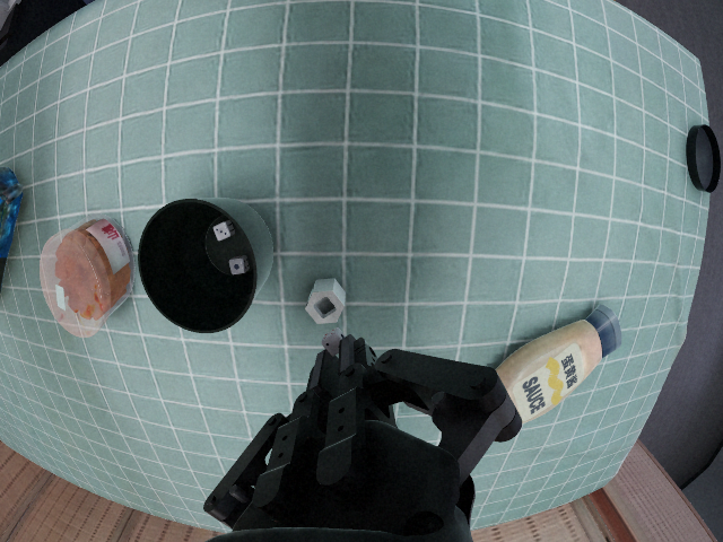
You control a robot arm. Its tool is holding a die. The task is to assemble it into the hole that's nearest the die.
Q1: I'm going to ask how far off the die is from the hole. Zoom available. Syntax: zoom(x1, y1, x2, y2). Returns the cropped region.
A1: zoom(270, 270, 390, 390)
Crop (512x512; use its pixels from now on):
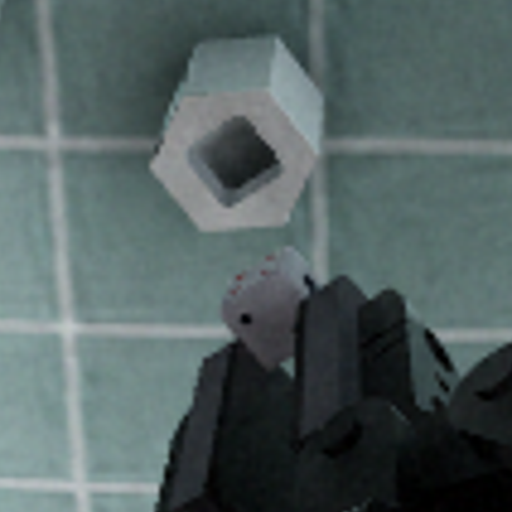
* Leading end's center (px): [281, 291]
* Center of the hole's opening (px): [233, 162]
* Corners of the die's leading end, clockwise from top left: [224, 279], [291, 238], [338, 302], [271, 342]
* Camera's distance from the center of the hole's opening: 20.9 cm
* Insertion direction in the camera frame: [-0.03, -0.27, 0.96]
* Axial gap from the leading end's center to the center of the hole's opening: 28 mm
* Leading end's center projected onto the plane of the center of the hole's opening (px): [288, 206]
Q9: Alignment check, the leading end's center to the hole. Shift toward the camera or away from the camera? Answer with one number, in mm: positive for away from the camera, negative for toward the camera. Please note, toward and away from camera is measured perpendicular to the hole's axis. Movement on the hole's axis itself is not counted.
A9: -6
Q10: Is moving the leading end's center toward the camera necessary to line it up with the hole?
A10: Yes
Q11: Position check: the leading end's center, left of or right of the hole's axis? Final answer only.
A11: Right
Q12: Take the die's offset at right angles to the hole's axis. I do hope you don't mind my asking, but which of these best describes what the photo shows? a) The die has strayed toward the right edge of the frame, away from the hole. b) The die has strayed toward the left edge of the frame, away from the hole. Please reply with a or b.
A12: a
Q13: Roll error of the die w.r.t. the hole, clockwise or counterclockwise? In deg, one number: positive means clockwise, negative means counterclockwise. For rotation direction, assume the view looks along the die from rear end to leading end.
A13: 1
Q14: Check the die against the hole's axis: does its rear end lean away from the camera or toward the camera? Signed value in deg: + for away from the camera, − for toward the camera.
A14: -5
